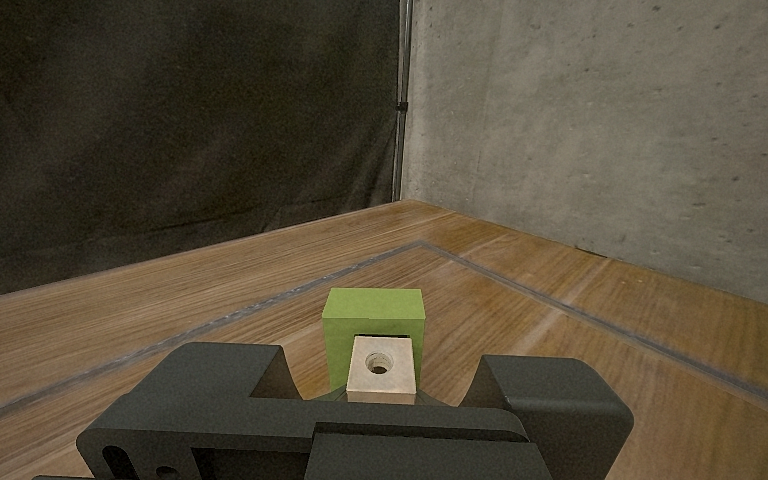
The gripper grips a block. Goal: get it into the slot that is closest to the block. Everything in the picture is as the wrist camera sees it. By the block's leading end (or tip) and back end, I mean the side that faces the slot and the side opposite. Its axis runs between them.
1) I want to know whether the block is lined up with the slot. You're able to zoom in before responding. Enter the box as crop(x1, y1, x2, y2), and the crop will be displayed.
crop(280, 300, 460, 480)
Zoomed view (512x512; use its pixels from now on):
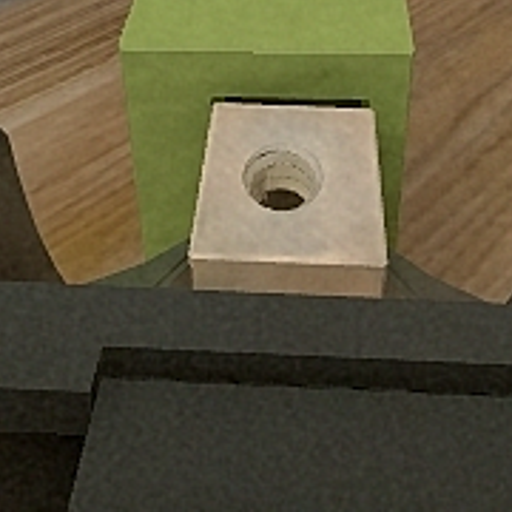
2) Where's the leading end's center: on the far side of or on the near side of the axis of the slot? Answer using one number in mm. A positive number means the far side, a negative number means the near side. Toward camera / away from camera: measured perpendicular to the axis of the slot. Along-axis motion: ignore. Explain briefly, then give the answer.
Leading end at [289, 217], slot at [290, 211]
Gap along the axis ≈ 5.7 mm
Pushed straight in, it lands at [290, 192]
Its miss has a component of 18.7 px to the near side
Scale that way ≈ 3.36 px/mm
Offset = 18.7 / 3.36 = 5.6 mm
Answer: -5.6
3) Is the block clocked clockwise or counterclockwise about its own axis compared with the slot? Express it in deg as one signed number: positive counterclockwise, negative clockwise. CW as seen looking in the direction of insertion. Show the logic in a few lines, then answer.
Across its leading end, its midline runs from [216, 214] to [362, 220]
Matched to the slot, that would run from [216, 215] to [363, 218]
So it's rolled about 2° clockwise
Answer: -2
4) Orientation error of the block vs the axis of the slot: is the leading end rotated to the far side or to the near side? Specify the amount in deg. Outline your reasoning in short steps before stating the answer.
Leading end at [289, 217]
10 mm back along its center line: [287, 264]
If it were straight, that would be at [287, 264]
The difference has a component of 0.5 px to the far side
At about 3.55 px/mm, that's 0.5 / 3.55 = 0.1 mm
Its back end leans asin(0.1 / 10) = 1° that way, so its leading end points to the near side
Answer: near side, 1 deg
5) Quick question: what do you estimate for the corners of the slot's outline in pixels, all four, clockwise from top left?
[210, 96], [370, 99], [359, 309], [223, 305]
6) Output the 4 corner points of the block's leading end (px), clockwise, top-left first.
[213, 100], [373, 106], [353, 315], [219, 309]
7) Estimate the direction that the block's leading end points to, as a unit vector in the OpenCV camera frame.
[0.02, -0.43, 0.90]
